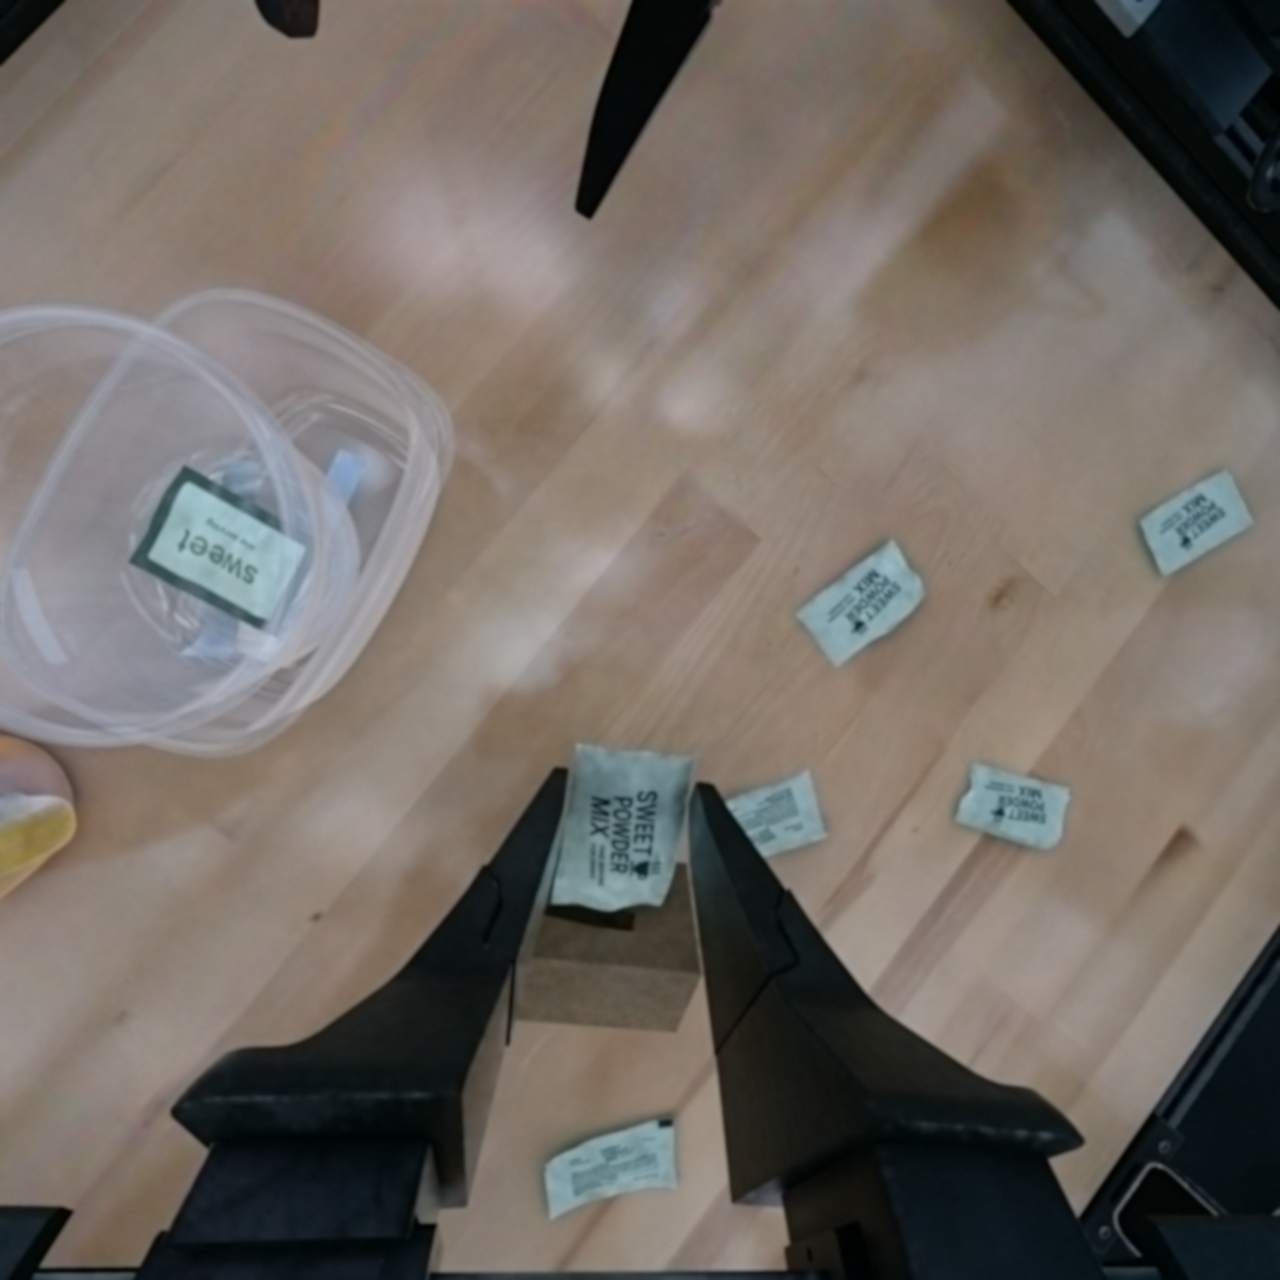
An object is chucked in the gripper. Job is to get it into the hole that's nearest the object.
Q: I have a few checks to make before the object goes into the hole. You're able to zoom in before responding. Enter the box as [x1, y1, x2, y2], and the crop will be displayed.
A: [420, 710, 730, 1020]
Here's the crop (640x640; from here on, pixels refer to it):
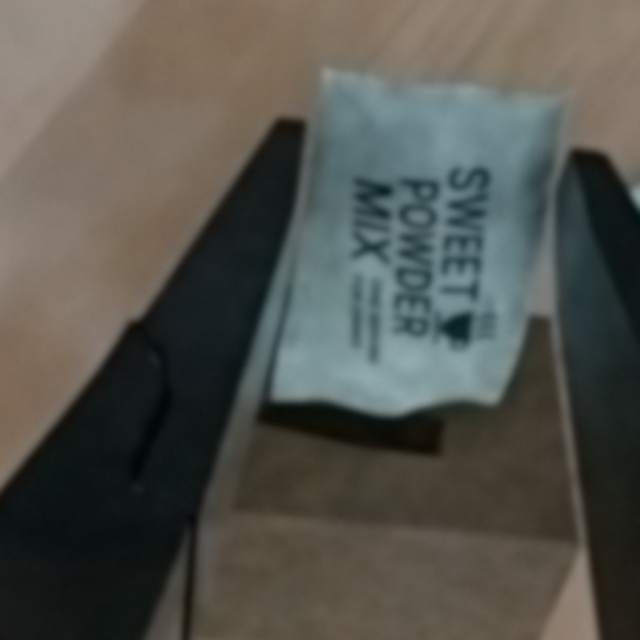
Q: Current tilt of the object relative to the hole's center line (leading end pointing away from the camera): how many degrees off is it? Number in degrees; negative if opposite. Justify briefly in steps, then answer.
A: If it were straight, the object would be seen about 35° from end-on
It's seen about 35° from end-on
Its rear end leans 35 - 35 = 0°
So: 0
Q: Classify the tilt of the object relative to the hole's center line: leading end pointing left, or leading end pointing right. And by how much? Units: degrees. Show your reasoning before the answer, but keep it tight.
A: Leading end at (385, 405)
50 mm back along its center line: (441, 143)
If it were straight, that would be at (451, 150)
The difference has a component of 11.6 px left
At about 8.01 px/mm, that's 11.6 / 8.01 = 1.4 mm
Its rear end leans asin(1.4 / 50) = 2° that way, so its leading end points right
So: Right, 2 degrees
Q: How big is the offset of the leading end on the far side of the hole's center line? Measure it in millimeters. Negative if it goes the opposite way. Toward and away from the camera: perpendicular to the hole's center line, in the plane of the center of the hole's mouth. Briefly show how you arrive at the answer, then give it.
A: Leading end at (385, 405), hole at (337, 424)
Gap along the axis ≈ 10.1 mm
Pushed straight in, it lands at (373, 447)
Its miss has a component of 12.8 px towards the camera
Scale that way ≈ 6.46 px/mm
Offset = 12.8 / 6.46 = 2.0 mm
So: -2.0
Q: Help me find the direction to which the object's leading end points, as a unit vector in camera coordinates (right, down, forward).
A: [-0.17, 0.89, 0.41]
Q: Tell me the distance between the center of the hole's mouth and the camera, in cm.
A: 17.1 cm
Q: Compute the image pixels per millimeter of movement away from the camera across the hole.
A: 6.4
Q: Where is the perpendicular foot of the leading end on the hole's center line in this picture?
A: (347, 381)
